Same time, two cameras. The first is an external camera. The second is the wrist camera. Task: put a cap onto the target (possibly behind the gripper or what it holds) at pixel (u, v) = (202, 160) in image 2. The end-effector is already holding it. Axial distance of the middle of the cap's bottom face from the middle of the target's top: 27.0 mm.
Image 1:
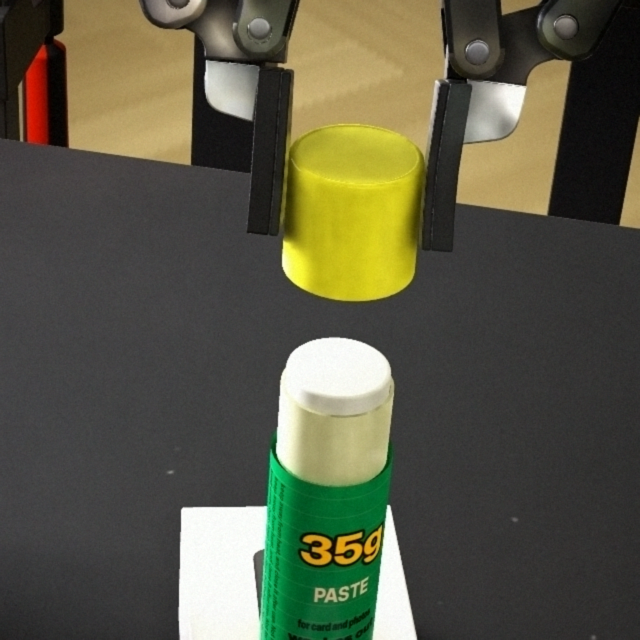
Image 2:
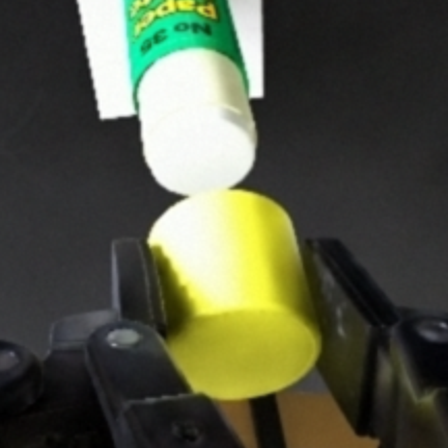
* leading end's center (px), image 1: (348, 266)
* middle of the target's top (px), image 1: (339, 366)
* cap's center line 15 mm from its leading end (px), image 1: (352, 208)
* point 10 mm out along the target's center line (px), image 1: (342, 331)
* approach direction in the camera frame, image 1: [-0.06, 0.82, 0.56]
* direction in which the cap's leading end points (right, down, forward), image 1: [-0.06, 0.84, 0.54]
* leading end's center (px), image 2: (219, 241)
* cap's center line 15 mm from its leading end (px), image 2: (229, 297)
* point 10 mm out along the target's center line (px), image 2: (208, 190)
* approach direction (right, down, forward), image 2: [-0.01, -0.70, 0.71]
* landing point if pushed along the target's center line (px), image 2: (204, 155)
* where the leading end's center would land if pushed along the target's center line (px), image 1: (340, 362)
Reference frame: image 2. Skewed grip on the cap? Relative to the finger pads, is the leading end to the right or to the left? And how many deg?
1° right
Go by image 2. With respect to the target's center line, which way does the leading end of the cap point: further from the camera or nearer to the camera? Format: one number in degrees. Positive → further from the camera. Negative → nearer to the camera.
1
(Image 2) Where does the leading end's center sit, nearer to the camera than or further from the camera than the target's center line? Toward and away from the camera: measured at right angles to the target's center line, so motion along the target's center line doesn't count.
nearer
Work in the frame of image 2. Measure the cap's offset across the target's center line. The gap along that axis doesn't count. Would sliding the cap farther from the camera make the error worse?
No
